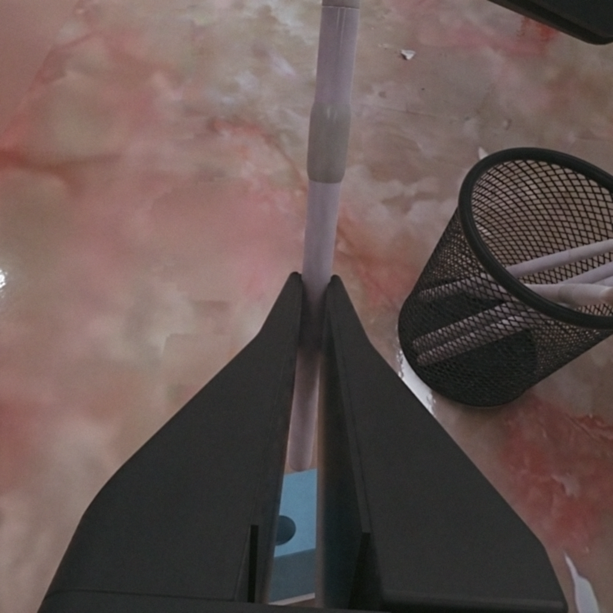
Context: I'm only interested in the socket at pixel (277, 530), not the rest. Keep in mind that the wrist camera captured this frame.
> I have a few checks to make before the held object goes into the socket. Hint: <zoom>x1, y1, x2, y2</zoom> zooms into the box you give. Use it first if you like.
<zoom>150, 333, 430, 613</zoom>
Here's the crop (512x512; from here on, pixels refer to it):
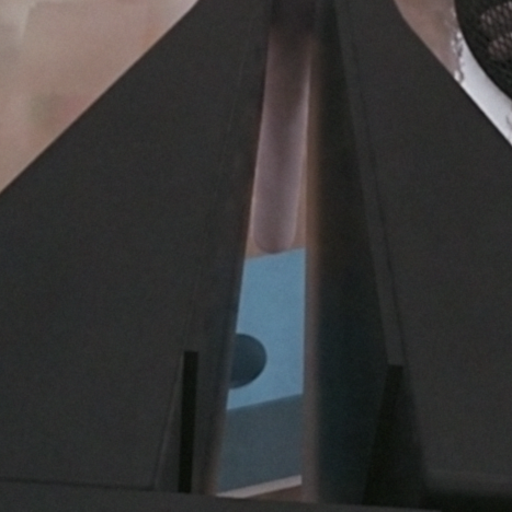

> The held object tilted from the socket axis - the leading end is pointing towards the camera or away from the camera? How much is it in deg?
Away, 2°

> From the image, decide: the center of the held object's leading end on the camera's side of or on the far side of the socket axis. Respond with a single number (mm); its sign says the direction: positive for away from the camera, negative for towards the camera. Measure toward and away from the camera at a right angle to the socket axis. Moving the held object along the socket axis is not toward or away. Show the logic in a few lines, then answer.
Leading end at (271, 248), socket at (232, 360)
Gap along the axis ≈ 27.7 mm
Pushed straight in, it lands at (288, 381)
Its miss has a component of 31.4 px towards the camera
Scale that way ≈ 4.95 px/mm
Offset = 31.4 / 4.95 = 6.3 mm
Final answer: -6.3

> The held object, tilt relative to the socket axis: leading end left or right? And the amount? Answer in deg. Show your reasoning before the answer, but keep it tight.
Leading end at (271, 248)
30 mm back along its center line: (287, 78)
If it were straight, that would be at (249, 77)
The difference has a component of 37.1 px right
At about 7.43 px/mm, that's 37.1 / 7.43 = 5.0 mm
Its tail end leans asin(5.0 / 30) = 10° that way, so its leading end points left
Final answer: Left, 10°
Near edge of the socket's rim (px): (235, 388)
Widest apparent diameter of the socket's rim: 71 px
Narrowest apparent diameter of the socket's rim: 55 px
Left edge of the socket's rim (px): (197, 366)
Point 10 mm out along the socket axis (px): (225, 315)
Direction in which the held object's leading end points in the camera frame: [-0.08, 0.89, 0.44]
